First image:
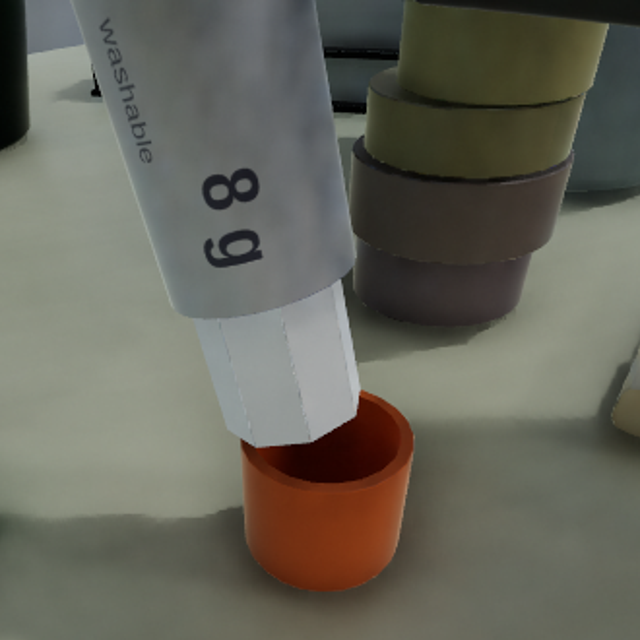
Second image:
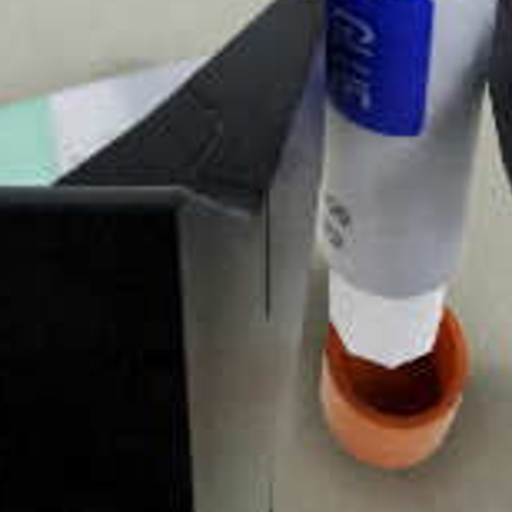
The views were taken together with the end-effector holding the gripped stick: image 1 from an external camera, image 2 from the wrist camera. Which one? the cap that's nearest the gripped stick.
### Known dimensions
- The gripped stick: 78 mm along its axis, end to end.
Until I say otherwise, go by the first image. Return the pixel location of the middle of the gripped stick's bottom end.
(293, 408)

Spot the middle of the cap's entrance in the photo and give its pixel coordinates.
(326, 433)

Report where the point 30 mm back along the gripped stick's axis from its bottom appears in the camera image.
(229, 147)

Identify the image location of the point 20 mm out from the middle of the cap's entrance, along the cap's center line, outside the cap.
(334, 284)

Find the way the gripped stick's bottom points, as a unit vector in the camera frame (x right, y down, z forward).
[0.25, 0.80, 0.54]

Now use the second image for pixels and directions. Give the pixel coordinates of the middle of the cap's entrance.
(396, 350)

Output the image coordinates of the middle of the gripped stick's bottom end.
(385, 314)

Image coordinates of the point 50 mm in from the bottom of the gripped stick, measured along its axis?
(405, 46)

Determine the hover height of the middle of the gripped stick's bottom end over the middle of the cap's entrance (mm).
3.4 mm

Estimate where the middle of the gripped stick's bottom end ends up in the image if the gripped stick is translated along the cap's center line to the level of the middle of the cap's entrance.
(383, 324)

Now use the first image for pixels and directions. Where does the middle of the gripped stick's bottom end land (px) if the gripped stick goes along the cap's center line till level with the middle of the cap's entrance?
(293, 430)

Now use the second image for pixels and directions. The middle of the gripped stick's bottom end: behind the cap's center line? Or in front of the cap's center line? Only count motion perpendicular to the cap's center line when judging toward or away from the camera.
Behind

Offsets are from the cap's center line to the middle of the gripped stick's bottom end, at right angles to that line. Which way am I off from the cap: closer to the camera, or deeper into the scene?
Deeper into the scene.

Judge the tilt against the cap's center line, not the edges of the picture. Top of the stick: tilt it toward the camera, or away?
Toward

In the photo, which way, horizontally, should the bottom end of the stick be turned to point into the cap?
Left

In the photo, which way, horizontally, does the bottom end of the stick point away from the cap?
Right

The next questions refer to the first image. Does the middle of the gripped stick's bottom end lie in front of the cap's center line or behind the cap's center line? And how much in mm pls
Behind, 0.4 mm

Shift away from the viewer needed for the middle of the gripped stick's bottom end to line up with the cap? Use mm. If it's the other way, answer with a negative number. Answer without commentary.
-0.4
